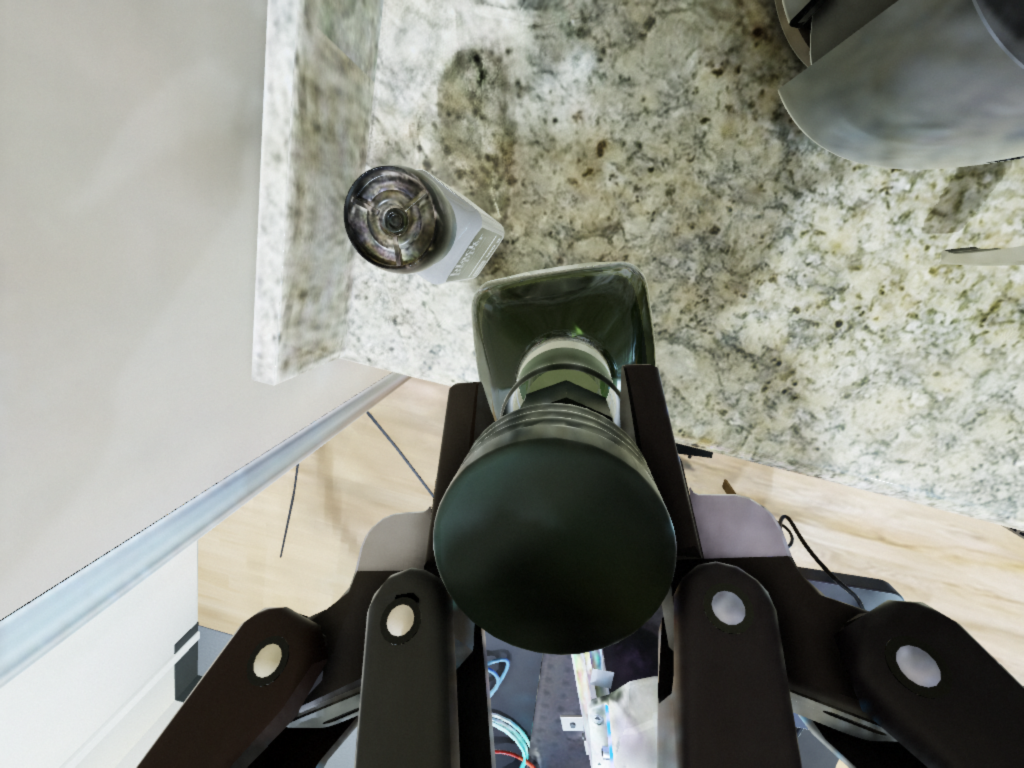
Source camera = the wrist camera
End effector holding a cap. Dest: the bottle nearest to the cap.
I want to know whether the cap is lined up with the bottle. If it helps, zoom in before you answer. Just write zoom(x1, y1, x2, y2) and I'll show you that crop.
zoom(420, 300, 750, 630)
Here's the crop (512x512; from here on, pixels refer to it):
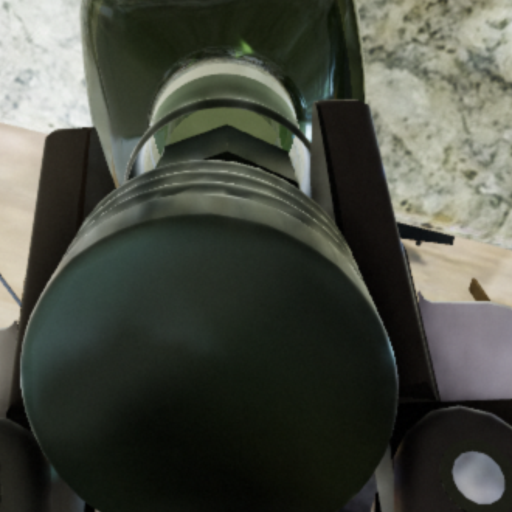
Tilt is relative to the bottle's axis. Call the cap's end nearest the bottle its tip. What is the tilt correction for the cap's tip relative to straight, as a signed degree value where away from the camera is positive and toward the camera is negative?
-3°
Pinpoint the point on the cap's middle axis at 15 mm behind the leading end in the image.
(202, 382)
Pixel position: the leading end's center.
(208, 298)
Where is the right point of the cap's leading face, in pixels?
(359, 306)
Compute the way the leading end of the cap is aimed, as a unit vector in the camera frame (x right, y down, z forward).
[0.12, -0.23, 0.97]
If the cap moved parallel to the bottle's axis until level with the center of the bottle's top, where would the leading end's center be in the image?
(211, 223)
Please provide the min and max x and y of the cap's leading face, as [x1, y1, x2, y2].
[65, 157, 359, 426]
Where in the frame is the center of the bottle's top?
(222, 242)
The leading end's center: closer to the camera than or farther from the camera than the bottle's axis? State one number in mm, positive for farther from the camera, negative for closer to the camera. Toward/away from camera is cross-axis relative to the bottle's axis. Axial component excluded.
-2.7
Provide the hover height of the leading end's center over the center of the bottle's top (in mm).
19.7 mm
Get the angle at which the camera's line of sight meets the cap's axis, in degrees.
27°
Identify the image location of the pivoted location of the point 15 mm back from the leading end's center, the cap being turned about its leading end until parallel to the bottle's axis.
(204, 389)
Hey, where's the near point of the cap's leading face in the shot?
(211, 157)
